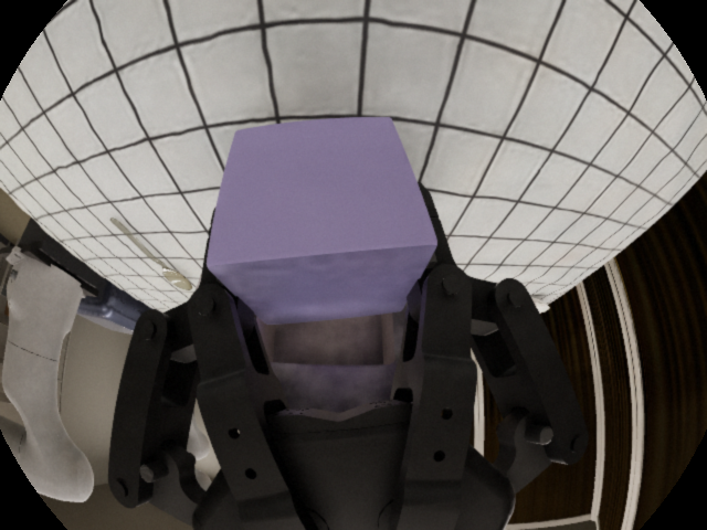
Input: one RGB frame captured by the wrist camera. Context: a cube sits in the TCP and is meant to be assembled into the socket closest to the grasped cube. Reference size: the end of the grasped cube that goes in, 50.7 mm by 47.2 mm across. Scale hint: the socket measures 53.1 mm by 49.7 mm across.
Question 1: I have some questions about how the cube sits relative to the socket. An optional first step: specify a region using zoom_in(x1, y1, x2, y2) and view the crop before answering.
zoom_in(160, 90, 530, 460)
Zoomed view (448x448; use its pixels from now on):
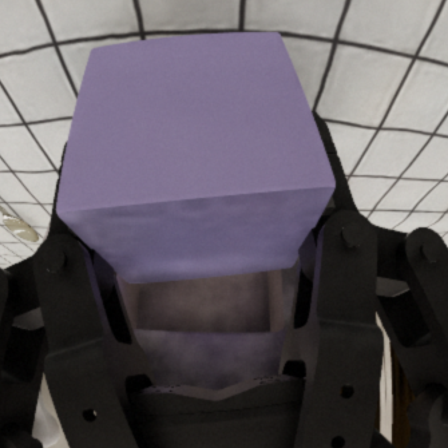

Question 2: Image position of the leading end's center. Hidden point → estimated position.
(203, 209)

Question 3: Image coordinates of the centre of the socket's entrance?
(198, 254)

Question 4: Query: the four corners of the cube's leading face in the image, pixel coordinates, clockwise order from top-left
(130, 159), (267, 147), (292, 268), (127, 285)

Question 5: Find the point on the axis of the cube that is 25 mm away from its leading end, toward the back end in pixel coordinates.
(198, 165)

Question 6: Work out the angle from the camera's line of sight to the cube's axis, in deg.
28°

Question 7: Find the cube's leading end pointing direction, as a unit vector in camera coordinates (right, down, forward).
[-0.03, 0.46, 0.89]

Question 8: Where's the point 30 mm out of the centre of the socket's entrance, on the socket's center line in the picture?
(189, 212)

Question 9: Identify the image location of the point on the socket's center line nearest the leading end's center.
(197, 250)

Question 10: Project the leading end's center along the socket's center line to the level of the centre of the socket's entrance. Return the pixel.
(204, 214)

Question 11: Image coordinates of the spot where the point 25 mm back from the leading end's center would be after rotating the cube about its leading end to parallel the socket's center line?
(198, 165)

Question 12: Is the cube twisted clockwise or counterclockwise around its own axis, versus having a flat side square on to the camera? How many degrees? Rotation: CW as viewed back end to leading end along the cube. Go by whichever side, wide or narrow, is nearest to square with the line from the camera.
Clockwise, 1°

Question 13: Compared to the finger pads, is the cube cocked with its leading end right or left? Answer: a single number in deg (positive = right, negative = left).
0

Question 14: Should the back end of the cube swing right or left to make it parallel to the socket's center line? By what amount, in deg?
0°

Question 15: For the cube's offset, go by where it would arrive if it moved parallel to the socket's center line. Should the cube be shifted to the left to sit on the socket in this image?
Yes

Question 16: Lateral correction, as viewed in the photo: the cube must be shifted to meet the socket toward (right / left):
Left

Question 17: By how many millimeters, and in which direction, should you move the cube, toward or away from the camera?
14 mm toward the camera

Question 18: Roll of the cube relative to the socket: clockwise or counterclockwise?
Counterclockwise

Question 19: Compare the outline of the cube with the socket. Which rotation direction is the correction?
Clockwise
